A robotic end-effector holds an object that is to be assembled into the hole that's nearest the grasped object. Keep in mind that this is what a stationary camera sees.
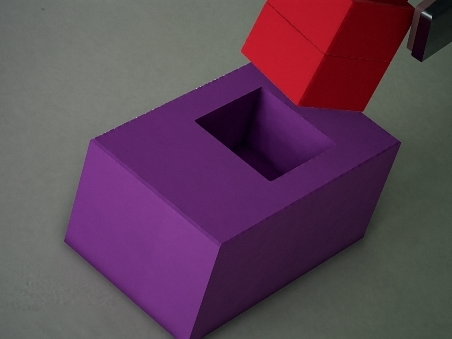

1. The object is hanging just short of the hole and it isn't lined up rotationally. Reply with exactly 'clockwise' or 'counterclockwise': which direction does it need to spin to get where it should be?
counterclockwise
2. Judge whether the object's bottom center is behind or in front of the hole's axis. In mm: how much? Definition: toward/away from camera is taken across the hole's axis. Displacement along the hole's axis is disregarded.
In front, 2.9 mm
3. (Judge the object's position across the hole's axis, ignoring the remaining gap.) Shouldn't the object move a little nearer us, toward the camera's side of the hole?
No
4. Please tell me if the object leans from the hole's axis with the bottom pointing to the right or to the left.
Left
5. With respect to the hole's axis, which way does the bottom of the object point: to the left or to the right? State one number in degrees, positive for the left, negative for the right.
8.6
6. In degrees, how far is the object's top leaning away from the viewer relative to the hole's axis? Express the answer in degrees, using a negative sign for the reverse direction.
15.9
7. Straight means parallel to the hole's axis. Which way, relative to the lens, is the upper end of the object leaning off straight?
Away from the lens
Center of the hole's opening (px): [266, 132]
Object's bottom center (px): [301, 81]
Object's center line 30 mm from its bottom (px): [344, 2]
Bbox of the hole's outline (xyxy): [193, 86, 337, 181]
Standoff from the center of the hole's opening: 26.5 mm
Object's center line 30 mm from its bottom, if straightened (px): [327, 7]
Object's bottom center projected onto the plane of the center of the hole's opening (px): [280, 143]
